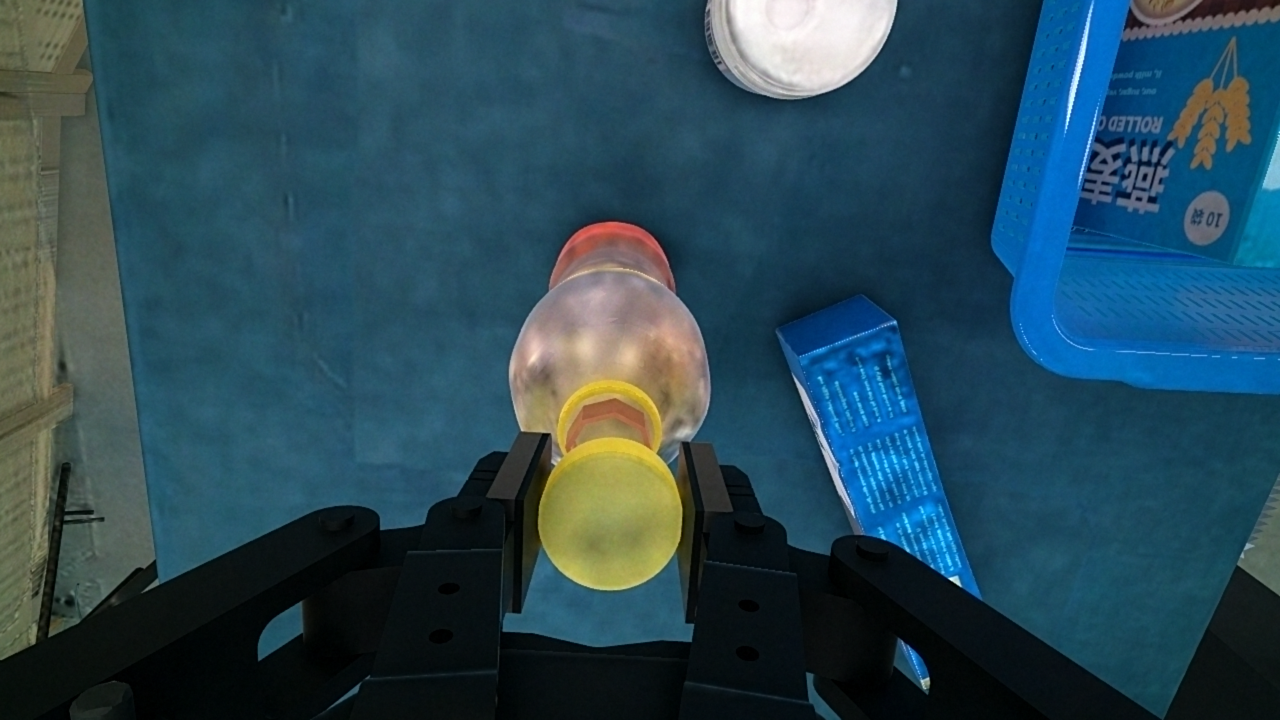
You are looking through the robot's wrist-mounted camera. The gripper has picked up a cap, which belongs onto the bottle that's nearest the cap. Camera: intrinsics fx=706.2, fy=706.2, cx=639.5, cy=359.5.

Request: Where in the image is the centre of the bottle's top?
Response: (609, 452)

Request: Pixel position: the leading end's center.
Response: (611, 501)

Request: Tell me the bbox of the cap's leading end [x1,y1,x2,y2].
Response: [544, 435, 678, 565]

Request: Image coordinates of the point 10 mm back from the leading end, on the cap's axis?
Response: (610, 516)

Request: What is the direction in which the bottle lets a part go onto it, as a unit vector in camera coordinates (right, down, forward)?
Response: [-0.03, -0.34, 0.94]

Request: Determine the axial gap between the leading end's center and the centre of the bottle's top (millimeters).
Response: 37.2

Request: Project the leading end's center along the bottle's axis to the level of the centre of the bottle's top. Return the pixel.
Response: (612, 428)

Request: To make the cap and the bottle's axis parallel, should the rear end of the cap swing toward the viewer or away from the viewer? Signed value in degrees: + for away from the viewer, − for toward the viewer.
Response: 13

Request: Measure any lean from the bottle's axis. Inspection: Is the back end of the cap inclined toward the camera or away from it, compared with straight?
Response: The back end is inclined 13° toward the camera.

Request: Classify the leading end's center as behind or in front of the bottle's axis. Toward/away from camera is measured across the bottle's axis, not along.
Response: In front

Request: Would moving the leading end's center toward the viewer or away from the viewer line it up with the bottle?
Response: Away
